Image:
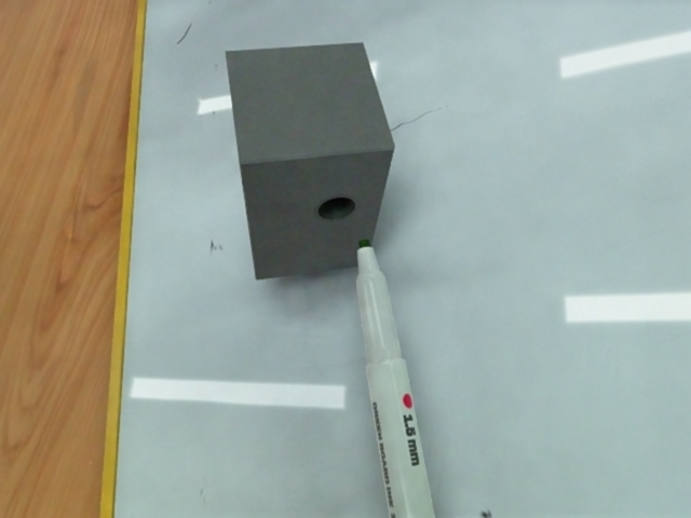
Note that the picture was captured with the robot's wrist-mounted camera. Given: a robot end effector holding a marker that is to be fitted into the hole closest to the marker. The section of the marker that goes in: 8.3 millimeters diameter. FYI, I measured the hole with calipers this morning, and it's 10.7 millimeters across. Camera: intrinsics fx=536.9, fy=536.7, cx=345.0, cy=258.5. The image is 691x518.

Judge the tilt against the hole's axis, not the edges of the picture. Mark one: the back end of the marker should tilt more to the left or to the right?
right
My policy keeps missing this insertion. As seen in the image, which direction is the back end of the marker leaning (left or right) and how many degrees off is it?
Left, 3 degrees
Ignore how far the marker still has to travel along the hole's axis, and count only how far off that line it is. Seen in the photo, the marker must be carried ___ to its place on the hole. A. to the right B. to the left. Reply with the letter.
B
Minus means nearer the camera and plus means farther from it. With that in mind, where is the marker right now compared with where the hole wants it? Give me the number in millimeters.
-2.1 mm
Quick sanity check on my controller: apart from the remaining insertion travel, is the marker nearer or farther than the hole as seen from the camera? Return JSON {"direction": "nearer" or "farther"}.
{"direction": "nearer"}
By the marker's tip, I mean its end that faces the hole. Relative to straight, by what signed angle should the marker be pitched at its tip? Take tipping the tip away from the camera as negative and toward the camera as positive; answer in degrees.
-7°
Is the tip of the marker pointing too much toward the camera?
Yes
